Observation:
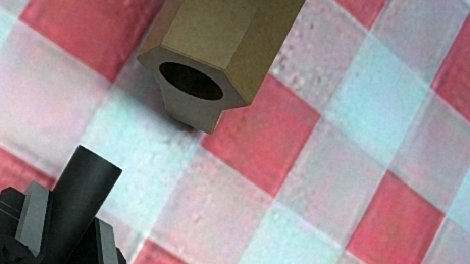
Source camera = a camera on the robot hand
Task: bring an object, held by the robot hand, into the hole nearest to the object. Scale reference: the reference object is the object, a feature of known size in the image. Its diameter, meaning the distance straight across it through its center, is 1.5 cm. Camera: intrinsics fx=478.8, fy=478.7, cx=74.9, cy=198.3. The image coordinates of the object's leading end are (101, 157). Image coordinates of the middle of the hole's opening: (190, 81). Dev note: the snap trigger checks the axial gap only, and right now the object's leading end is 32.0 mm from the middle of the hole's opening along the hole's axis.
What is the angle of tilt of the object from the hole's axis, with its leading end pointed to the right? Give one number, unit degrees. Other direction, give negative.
3

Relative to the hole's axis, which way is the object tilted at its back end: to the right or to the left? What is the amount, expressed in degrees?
Left, 3°

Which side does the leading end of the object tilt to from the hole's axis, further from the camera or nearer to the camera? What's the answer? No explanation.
Nearer

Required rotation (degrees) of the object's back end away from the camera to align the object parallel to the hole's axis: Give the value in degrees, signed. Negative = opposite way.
-6

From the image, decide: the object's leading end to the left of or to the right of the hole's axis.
Left

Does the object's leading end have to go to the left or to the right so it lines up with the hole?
Right

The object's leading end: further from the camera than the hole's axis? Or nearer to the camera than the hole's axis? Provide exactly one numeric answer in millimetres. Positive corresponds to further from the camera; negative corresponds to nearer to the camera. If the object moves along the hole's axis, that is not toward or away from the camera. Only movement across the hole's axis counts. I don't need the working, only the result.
-1
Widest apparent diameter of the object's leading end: 52 px
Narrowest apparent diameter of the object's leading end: 2 px
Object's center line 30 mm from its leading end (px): (48, 245)
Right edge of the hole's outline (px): (221, 98)
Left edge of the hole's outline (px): (159, 66)
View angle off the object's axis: 88°
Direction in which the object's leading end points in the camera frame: [0.51, -0.86, -0.07]
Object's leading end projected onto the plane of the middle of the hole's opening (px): (152, 61)
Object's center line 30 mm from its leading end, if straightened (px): (51, 249)
